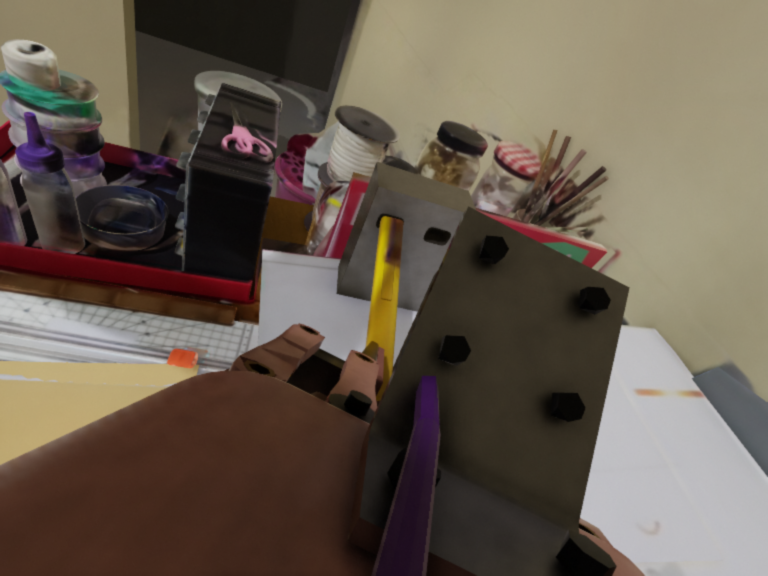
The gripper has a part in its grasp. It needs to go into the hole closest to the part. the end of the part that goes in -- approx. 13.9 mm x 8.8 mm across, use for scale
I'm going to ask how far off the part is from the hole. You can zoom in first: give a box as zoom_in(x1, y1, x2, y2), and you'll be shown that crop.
zoom_in(310, 130, 460, 280)
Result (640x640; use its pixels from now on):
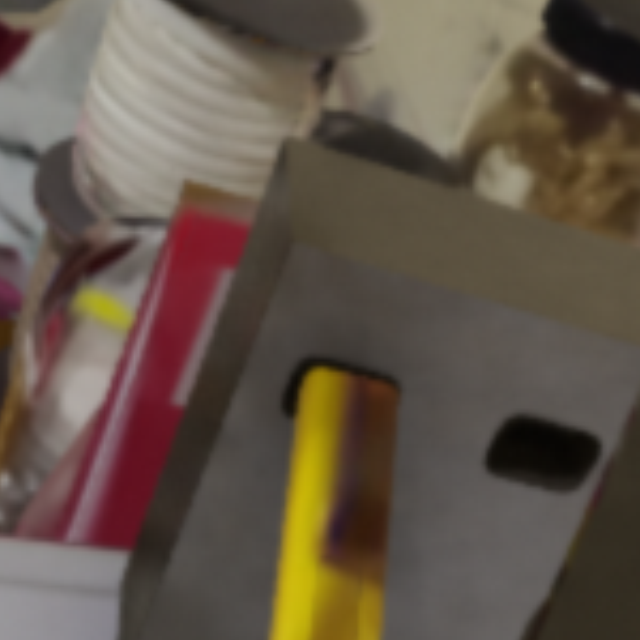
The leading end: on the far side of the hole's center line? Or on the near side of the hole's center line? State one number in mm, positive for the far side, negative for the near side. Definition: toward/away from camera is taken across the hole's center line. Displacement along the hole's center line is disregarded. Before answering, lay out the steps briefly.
Leading end at [349, 386], hole at [341, 398]
Gap along the axis ≈ 9.4 mm
Pushed straight in, it lands at [346, 349]
Its miss has a component of 48.4 px to the near side
Scale that way ≈ 5.66 px/mm
Offset = 48.4 / 5.66 = 8.6 mm
Answer: -8.6
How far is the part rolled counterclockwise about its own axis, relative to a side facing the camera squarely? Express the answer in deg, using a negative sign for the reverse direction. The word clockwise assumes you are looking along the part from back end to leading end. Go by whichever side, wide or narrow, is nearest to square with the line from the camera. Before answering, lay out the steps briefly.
Across its leading end, its midline runs from [306, 375] to [392, 396]
Square to the camera, that would run from [305, 381] to [394, 390]
So it's rolled about 12° clockwise
Answer: -12
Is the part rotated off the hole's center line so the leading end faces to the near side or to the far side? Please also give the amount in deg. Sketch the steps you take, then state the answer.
Leading end at [349, 386]
30 mm back along its center line: [333, 551]
If it were straight, that would be at [363, 517]
The difference has a component of 35.8 px to the far side
At about 5.9 px/mm, that's 35.8 / 5.9 = 6.1 mm
Its back end leans asin(6.1 / 30) = 12° that way, so its leading end points to the near side
Answer: 12° to the near side
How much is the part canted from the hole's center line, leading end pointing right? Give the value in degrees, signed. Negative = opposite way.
8
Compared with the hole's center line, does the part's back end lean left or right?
Left
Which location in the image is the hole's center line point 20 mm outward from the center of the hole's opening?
[348, 480]
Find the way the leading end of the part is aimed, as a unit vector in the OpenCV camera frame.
[0.08, -0.83, 0.55]
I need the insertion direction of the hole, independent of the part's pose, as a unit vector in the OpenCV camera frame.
[-0.04, -0.69, 0.72]
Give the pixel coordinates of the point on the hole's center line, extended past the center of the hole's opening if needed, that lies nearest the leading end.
[344, 435]
